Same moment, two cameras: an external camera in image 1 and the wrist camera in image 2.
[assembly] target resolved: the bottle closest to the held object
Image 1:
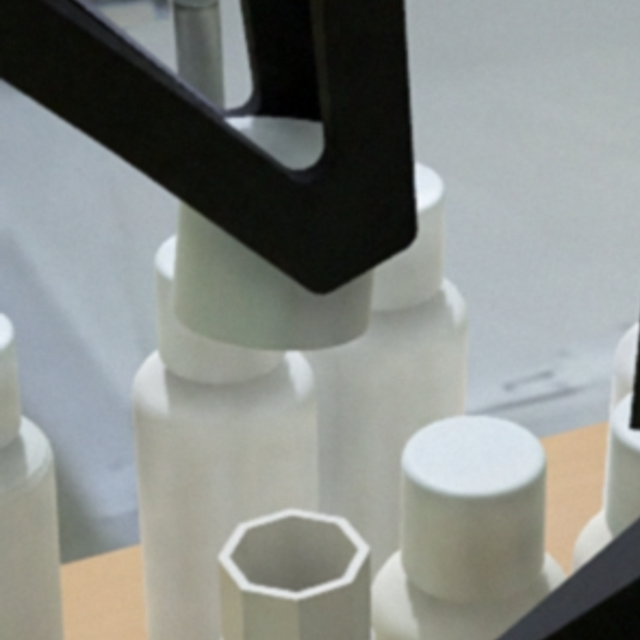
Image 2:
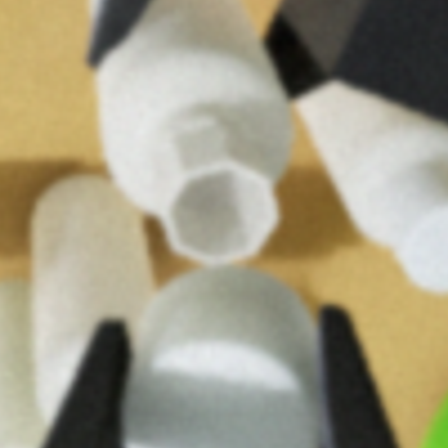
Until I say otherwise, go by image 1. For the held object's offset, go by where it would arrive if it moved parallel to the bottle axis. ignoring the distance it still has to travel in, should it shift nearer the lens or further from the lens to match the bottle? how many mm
nearer the lens, 4 mm

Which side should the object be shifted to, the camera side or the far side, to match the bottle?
The camera side, 4 mm.

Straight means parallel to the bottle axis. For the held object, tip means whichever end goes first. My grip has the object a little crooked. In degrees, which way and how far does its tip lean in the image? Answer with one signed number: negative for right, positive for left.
6°

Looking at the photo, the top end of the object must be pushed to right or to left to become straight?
left

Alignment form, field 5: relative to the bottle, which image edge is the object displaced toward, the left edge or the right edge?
Left edge

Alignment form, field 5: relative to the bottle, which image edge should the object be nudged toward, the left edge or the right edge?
Right edge

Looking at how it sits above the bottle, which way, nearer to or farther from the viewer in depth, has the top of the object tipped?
Away from the viewer

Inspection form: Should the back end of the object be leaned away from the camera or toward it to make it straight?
The back end should be leaned 12° toward the camera.
